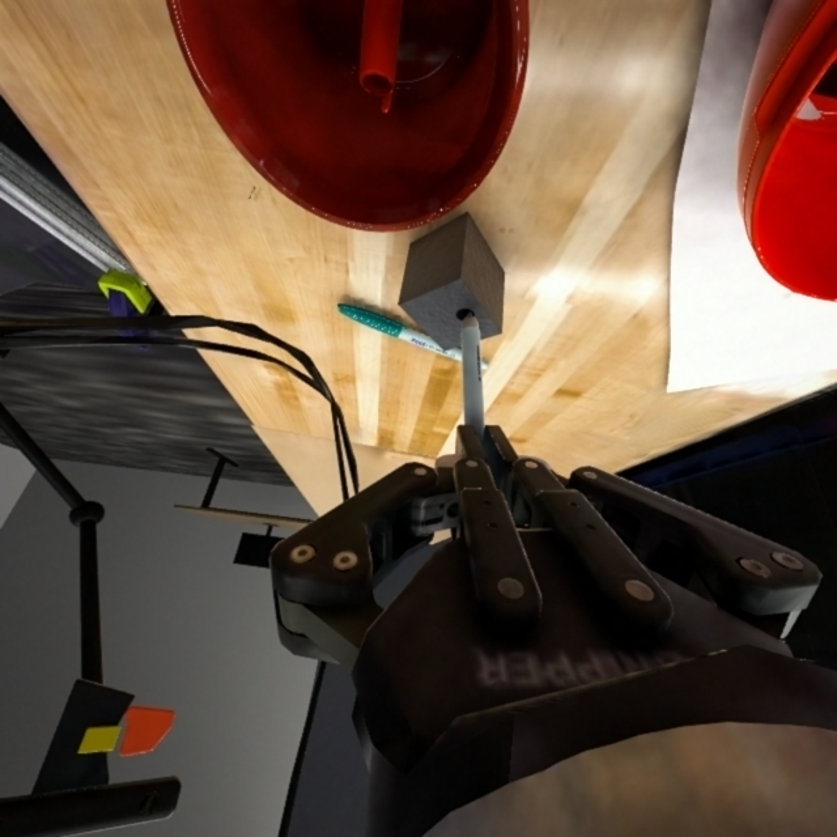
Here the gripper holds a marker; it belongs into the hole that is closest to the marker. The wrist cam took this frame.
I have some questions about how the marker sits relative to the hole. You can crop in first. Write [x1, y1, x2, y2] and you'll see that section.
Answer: [410, 230, 550, 370]
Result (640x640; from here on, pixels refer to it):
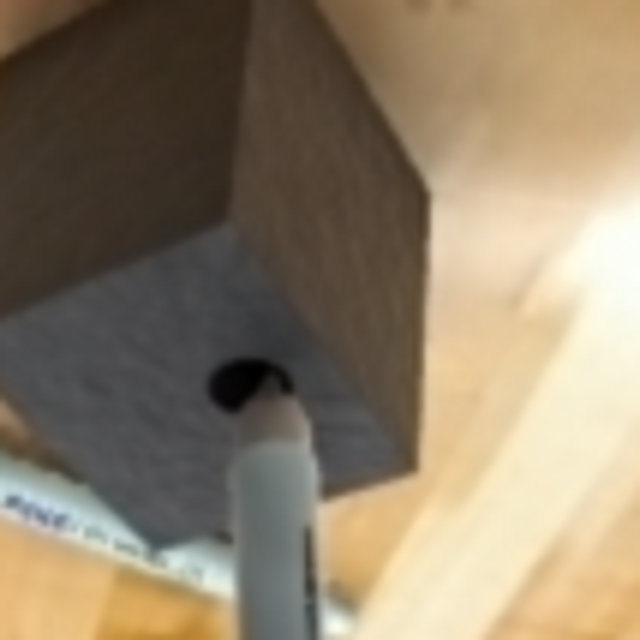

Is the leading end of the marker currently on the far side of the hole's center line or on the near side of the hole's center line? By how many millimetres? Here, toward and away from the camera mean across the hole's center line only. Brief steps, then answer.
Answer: Leading end at [269, 373], hole at [249, 388]
Gap along the axis ≈ 1.4 mm
Pushed straight in, it lands at [270, 365]
Its miss has a component of 24.5 px to the near side
Scale that way ≈ 5.44 px/mm
Offset = 24.5 / 5.44 = 4.5 mm
Answer: 4.5 mm to the near side

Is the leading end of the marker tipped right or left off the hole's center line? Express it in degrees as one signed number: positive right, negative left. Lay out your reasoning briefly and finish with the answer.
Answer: Leading end at [269, 373]
30 mm back along its center line: [278, 572]
If it were straight, that would be at [251, 571]
The difference has a component of 26.9 px right
At about 8.54 px/mm, that's 26.9 / 8.54 = 3.1 mm
Its back end leans asin(3.1 / 30) = 6° that way, so its leading end points left
Answer: -6
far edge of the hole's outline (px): [247, 417]
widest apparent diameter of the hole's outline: 87 px
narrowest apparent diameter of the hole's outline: 59 px
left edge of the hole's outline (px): [206, 385]
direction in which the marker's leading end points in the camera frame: [0.03, -0.91, 0.42]
